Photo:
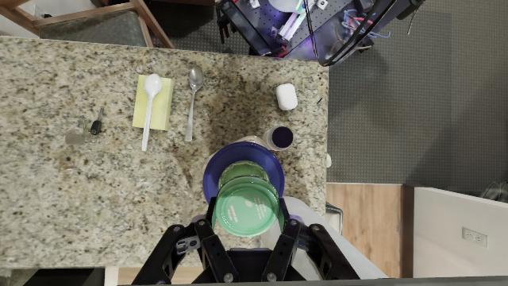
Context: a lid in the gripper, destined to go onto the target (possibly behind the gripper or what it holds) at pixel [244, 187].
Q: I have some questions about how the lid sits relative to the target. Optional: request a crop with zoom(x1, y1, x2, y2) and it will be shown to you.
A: zoom(170, 110, 310, 250)
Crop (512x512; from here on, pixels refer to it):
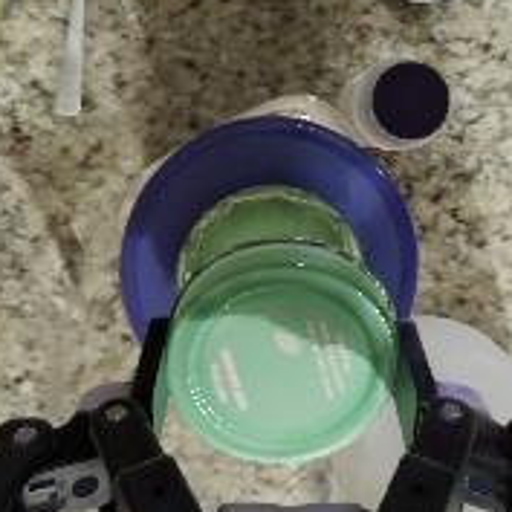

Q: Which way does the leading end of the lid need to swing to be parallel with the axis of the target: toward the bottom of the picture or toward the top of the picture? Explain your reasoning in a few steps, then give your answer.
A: Leading end at (282, 339)
10 mm back along its center line: (283, 359)
If it were straight, that would be at (284, 350)
The difference has a component of 10.2 px toward the bottom of the picture
At about 3.37 px/mm, that's 10.2 / 3.37 = 3.0 mm
Its back end leans asin(3.0 / 10) = 17° that way, so its leading end points toward the top of the picture
Final answer: Down

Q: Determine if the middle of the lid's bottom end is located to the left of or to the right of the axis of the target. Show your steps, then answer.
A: Leading end at (282, 339), target at (271, 282)
Gap along the axis ≈ 25.8 mm
Pushed straight on, it lands at (279, 316)
Its miss has a component of 8.2 px to the right
Scale that way ≈ 2.82 px/mm
Offset = 8.2 / 2.82 = 2.9 mm
Final answer: Right

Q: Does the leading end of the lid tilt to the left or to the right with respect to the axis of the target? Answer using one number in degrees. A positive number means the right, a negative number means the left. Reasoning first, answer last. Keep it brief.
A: Leading end at (282, 339)
10 mm back along its center line: (283, 359)
If it were straight, that would be at (284, 350)
The difference has a component of 0.8 px to the left
At about 3.34 px/mm, that's 0.8 / 3.34 = 0.2 mm
Its back end leans asin(0.2 / 10) = 1° that way, so its leading end points to the right
Final answer: 1

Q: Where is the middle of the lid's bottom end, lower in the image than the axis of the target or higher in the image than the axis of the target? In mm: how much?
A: Lower, 12.1 mm

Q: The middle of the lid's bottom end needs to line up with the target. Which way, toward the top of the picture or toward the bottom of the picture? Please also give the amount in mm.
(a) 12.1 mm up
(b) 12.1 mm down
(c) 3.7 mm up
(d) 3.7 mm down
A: a
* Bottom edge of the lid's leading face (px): (282, 434)
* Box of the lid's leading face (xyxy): [165, 234, 396, 434]
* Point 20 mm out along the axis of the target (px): (272, 296)
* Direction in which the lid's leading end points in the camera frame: [-0.05, -0.28, 0.96]
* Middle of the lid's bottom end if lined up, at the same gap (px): (273, 301)
